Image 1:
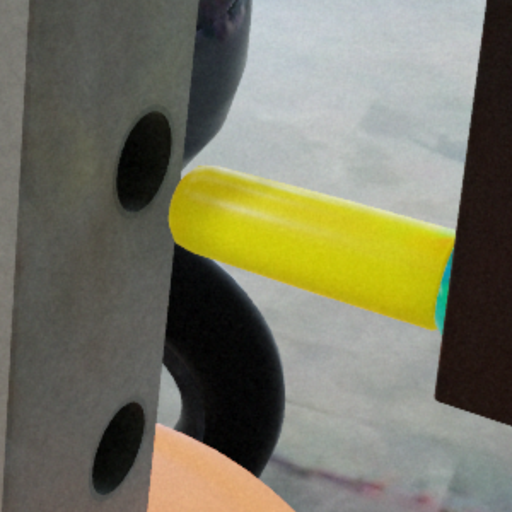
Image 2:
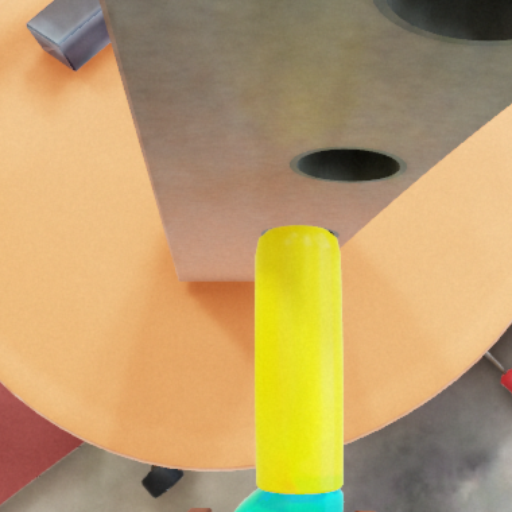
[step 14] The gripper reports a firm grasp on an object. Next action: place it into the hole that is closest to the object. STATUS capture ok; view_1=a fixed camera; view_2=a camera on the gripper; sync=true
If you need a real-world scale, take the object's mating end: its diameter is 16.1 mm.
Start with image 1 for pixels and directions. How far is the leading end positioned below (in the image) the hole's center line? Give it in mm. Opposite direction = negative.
+5.0

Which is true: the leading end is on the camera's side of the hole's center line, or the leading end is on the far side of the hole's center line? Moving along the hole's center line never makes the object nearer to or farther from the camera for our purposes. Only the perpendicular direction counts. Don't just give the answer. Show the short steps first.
Image 1: leading end at [181, 201], hole at [145, 162]
Image 2: leading end at [297, 228], hole at [348, 166]
Let g be the gap along the axis, d the offset away from image 1's camera, and s the offset downward in image 1
s ≈ 5.0 mm
In image 1 it looks 7.9 mm out along the axis: 0.89 g + 0.46 d - 0.01 s = 7.9
In image 2 it looks -9.3 mm across the axis (right is positive): 0.8 d - 0.59 s = -9.3
Solving: g = 13.0 mm, d = -7.9 mm
Answer: Camera's side

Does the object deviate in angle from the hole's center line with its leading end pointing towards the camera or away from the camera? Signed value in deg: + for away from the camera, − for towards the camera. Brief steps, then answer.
If it were straight, the object would be seen about 65° from end-on
It's seen about 66° from end-on
Its back end leans 66 - 65 = 1° away from the camera, so its leading end points towards the camera
Answer: -1

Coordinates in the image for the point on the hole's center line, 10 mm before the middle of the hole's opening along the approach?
[192, 175]

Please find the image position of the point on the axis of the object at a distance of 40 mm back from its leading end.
[396, 266]

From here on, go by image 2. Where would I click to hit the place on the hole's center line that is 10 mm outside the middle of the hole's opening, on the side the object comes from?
[348, 214]

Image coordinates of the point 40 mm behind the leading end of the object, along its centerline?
[299, 438]

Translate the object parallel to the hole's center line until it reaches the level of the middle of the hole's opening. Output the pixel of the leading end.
[297, 165]

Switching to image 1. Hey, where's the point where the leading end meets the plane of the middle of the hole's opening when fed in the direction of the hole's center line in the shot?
[117, 183]

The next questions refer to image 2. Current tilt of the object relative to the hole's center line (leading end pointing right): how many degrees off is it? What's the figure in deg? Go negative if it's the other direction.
-1
